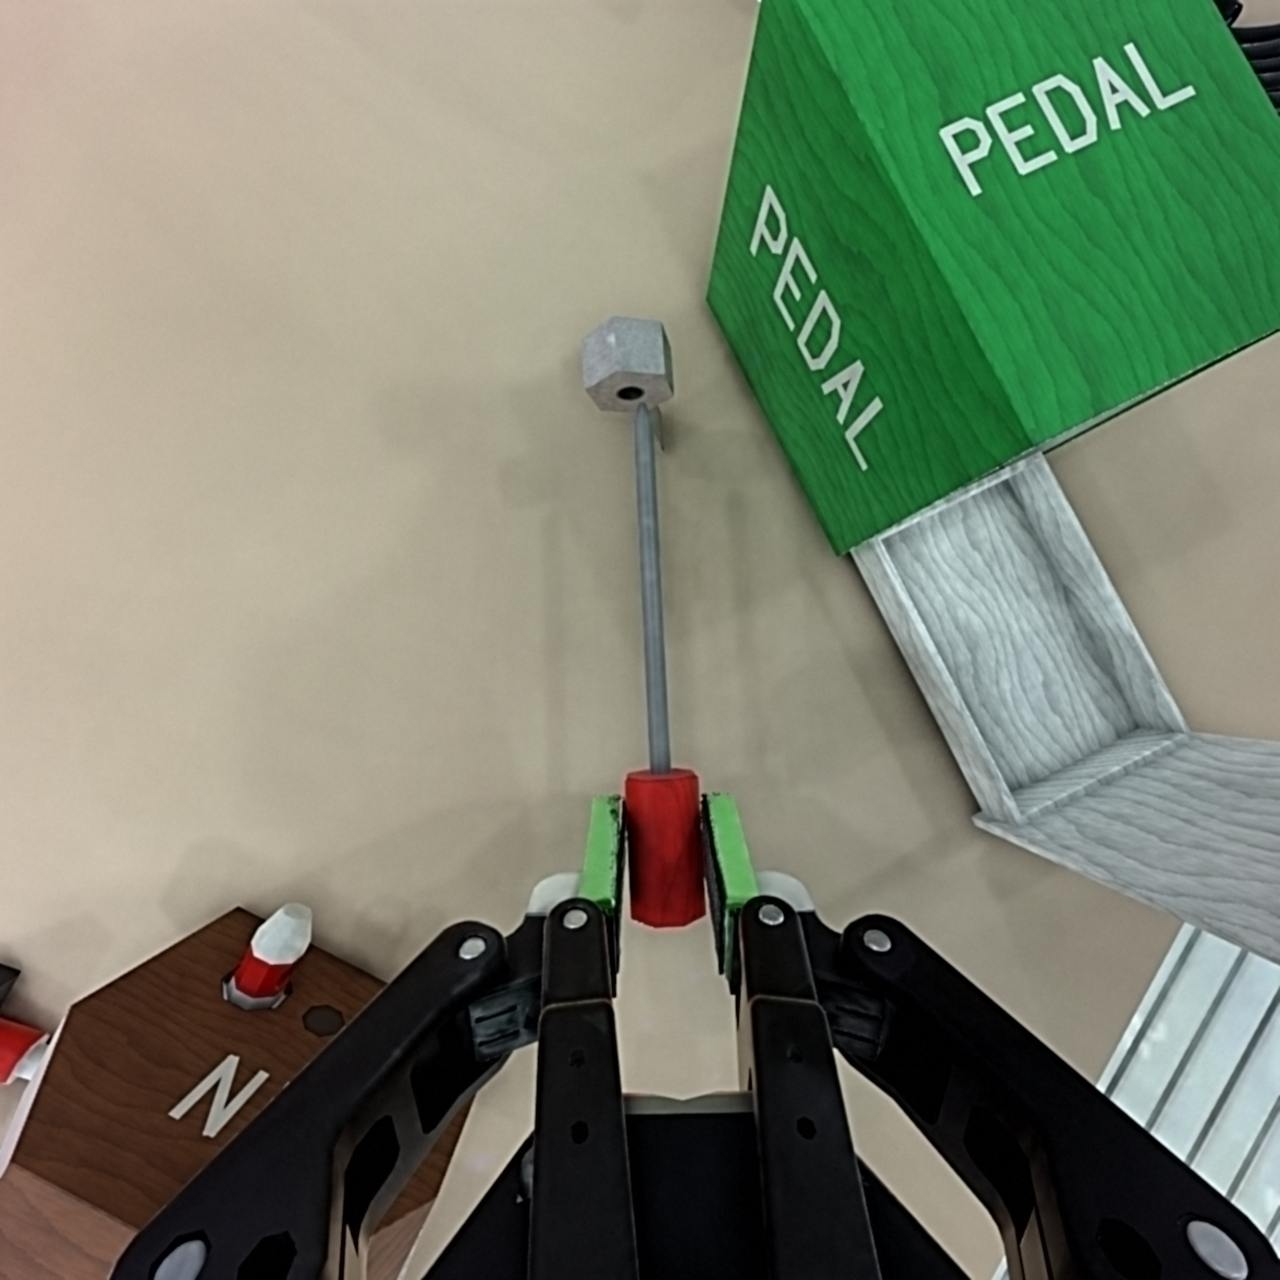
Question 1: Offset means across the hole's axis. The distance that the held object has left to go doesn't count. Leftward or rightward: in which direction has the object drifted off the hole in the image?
Rightward

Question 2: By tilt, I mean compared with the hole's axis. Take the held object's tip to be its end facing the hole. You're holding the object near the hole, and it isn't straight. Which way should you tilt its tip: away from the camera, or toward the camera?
toward

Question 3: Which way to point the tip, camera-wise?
Toward the camera.

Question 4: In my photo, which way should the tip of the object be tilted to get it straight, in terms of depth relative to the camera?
Toward the camera
